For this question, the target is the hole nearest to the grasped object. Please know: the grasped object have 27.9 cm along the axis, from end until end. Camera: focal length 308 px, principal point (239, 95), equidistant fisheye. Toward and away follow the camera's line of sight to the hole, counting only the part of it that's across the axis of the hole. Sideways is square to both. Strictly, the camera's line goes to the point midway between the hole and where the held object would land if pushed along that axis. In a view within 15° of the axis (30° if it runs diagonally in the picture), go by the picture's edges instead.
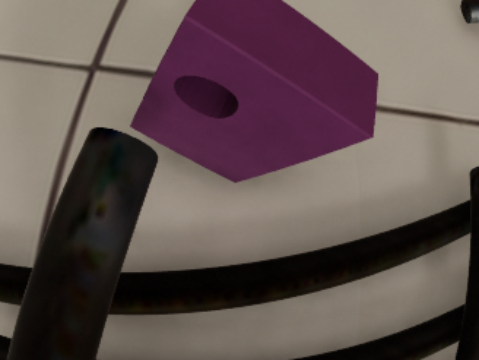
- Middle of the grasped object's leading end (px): (124, 148)
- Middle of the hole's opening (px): (206, 98)
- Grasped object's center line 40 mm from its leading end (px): (65, 314)
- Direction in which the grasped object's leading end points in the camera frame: [0.20, -0.77, 0.60]
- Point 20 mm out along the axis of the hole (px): (175, 164)
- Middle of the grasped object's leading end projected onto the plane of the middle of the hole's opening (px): (165, 75)

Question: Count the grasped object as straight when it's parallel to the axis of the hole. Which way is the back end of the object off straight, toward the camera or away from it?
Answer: Toward the camera, by 6°.

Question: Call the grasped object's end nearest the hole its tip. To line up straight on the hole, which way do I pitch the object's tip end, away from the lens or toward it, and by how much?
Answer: Toward the lens, 6°

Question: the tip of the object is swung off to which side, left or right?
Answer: left

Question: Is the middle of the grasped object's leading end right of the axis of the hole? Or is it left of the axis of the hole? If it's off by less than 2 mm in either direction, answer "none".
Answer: Left

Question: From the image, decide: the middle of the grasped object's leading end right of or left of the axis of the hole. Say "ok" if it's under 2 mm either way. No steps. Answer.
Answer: Left
